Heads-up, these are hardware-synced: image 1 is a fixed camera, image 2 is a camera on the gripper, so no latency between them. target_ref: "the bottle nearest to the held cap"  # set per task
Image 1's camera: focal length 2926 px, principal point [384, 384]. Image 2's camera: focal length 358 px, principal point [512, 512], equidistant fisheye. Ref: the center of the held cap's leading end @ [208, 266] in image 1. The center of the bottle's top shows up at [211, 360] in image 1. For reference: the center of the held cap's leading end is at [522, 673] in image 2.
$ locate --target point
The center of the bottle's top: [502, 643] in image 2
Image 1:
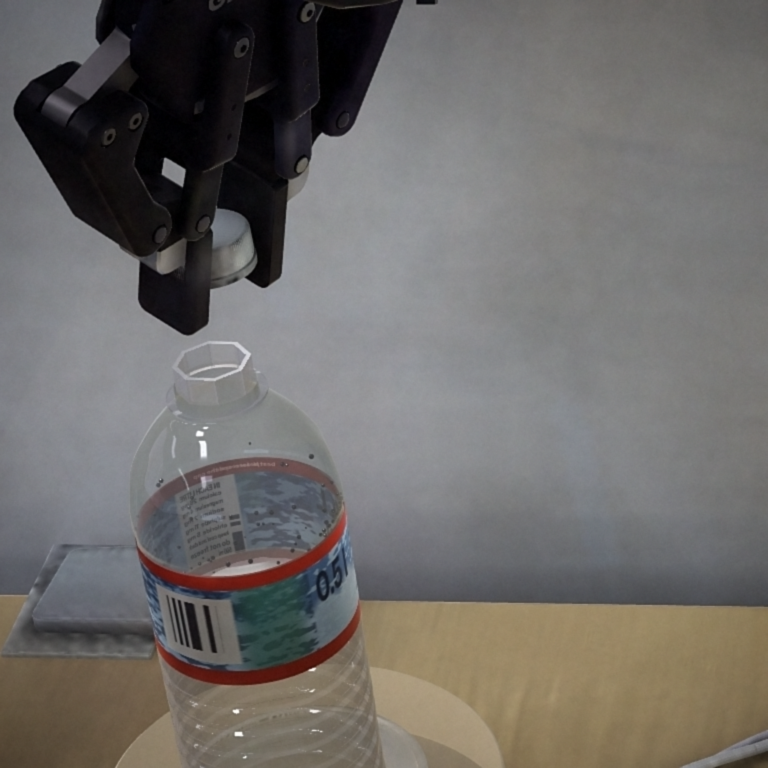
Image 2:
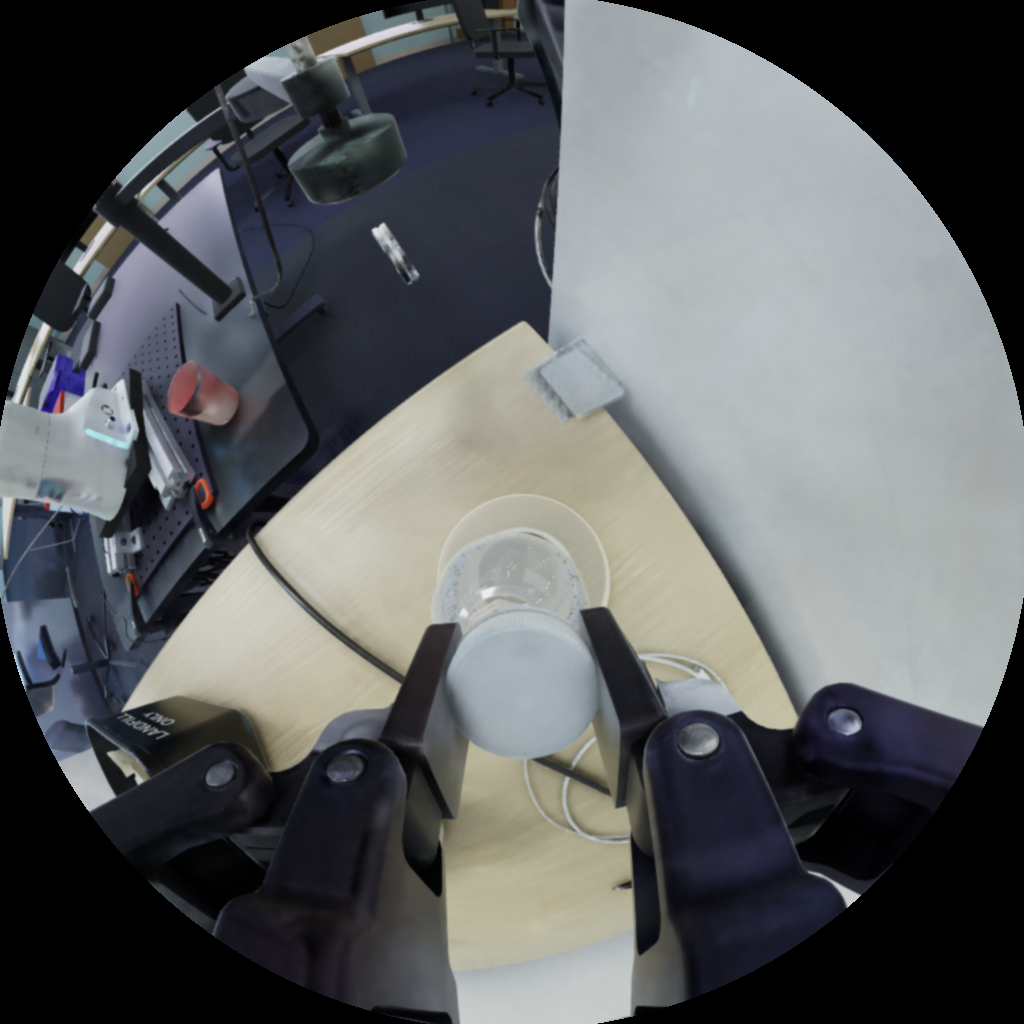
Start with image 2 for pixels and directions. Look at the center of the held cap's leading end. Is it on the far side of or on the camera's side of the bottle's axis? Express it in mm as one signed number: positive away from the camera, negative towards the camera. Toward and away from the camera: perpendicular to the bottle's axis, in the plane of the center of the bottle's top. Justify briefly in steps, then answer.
Image 2: leading end at [522, 673], bottle at [502, 643]
Image 1: leading end at [208, 266], bottle at [211, 360]
Let g be the gap along the axis, d the offset away from image 2's camera, and s the offset to the right in image 2
s ≈ 5.9 mm
In image 2 it looks 5.0 mm out along the axis: 0.3 g + 0.95 d - 0.09 s = 5.0
In image 1 it looks 27.1 mm out along the axis: 0.86 g - 0.45 d + 0.22 s = 27.1
Solving: g = 28.4 mm, d = -3.1 mm
So: -3.1
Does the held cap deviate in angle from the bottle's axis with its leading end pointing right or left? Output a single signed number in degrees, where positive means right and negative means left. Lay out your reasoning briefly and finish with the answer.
Leading end at [522, 673]
10 mm back along its center line: [522, 693]
If it were straight, that would be at [521, 693]
The difference has a component of 0.4 px right
At about 5.69 px/mm, that's 0.4 / 5.69 = 0.1 mm
Its tail end leans asin(0.1 / 10) = 1° that way, so its leading end points left
So: -1
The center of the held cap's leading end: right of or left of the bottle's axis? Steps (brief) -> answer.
Leading end at [522, 673], bottle at [502, 643]
Gap along the axis ≈ 28.2 mm
Pushed straight on, it lands at [524, 636]
Its miss has a component of 21.1 px right
Scale that way ≈ 3.59 px/mm
Offset = 21.1 / 3.59 = 5.9 mm
So: right
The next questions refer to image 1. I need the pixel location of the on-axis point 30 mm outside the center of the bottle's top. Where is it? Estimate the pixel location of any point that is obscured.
[195, 272]
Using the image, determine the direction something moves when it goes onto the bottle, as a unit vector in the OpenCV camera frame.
[0.12, 0.85, 0.52]
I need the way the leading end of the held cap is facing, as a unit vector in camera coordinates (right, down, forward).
[0.12, 0.85, 0.51]
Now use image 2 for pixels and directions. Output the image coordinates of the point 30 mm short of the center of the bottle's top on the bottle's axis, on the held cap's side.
[491, 686]
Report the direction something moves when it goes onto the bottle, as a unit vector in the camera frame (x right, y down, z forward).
[0.05, 0.07, 1.00]
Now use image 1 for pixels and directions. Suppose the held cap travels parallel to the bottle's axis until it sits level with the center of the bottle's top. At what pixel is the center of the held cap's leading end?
[223, 349]
